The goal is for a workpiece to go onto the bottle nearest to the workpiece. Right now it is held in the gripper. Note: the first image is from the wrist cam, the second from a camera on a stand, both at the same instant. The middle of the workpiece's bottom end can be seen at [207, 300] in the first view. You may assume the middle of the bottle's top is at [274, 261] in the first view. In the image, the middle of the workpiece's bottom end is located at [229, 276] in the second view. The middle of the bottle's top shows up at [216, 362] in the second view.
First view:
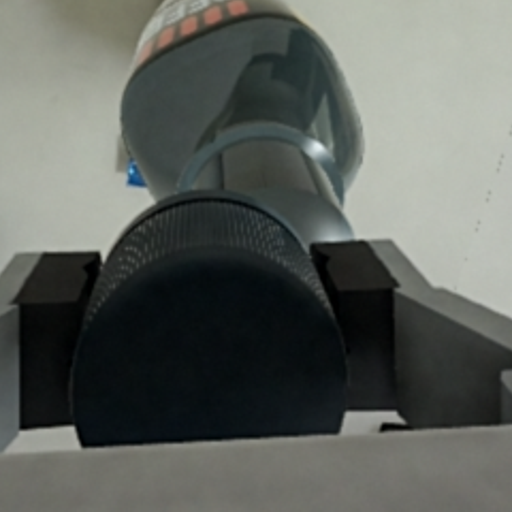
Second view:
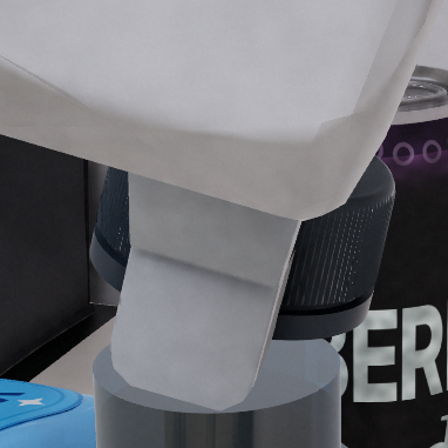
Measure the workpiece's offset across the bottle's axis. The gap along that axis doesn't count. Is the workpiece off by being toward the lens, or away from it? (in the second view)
Away from the lens, 13.0 mm.
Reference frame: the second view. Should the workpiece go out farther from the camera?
No
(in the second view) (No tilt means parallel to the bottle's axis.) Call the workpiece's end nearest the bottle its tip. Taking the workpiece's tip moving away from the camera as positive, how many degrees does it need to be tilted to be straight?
-2.7°
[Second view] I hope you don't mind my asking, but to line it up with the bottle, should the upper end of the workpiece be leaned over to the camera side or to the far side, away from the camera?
Far side
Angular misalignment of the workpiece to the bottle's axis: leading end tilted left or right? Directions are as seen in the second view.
Left
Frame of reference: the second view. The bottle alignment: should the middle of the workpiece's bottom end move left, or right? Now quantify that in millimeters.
Left, 2.1 mm
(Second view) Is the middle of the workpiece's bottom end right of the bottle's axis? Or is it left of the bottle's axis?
Right
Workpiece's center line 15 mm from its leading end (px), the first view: [210, 370]
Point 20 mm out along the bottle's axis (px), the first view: [298, 368]
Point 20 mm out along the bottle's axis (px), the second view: [212, 217]
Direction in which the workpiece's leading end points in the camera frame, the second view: [-0.21, 0.92, 0.33]
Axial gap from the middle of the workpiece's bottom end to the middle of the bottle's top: 7.3 mm
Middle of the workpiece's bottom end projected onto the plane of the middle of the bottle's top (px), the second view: [231, 326]
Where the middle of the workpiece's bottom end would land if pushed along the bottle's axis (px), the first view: [205, 266]
